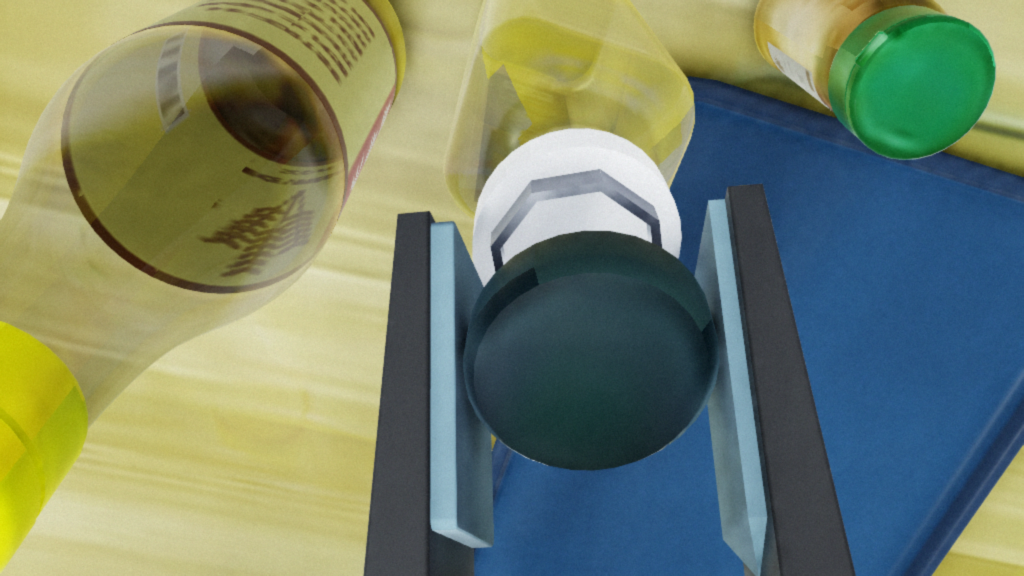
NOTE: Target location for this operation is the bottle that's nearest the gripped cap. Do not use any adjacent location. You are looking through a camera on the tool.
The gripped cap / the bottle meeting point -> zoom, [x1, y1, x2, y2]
[400, 90, 780, 470]
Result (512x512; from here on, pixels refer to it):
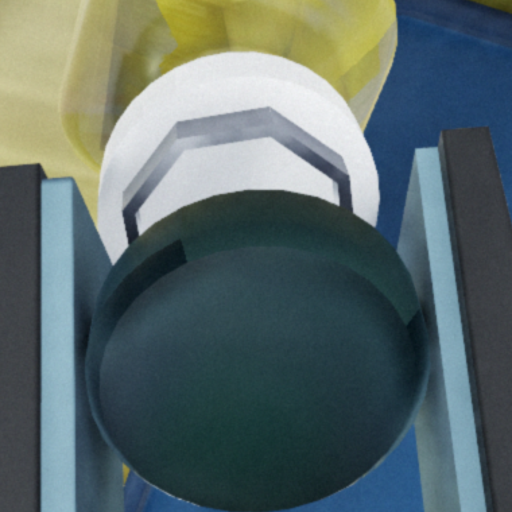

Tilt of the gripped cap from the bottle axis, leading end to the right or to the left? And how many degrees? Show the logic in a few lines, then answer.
Leading end at [254, 337]
10 mm back along its center line: [255, 394]
If it were straight, that would be at [262, 394]
The difference has a component of 6.6 px to the left
At about 11.16 px/mm, that's 6.6 / 11.16 = 0.6 mm
Its tail end leans asin(0.6 / 10) = 3° that way, so its leading end points to the right
So: 3° right

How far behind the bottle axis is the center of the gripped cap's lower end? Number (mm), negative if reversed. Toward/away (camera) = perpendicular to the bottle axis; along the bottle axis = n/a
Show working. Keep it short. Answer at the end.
Leading end at [254, 337], bottle at [241, 236]
Gap along the axis ≈ 19.0 mm
Pushed straight on, it lands at [241, 252]
Its miss has a component of 15.5 px away from the viewer
Scale that way ≈ 8.05 px/mm
Offset = 15.5 / 8.05 = 1.9 mm
So: 1.9

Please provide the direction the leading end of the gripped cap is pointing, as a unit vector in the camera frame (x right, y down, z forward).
[0.07, -0.45, 0.89]
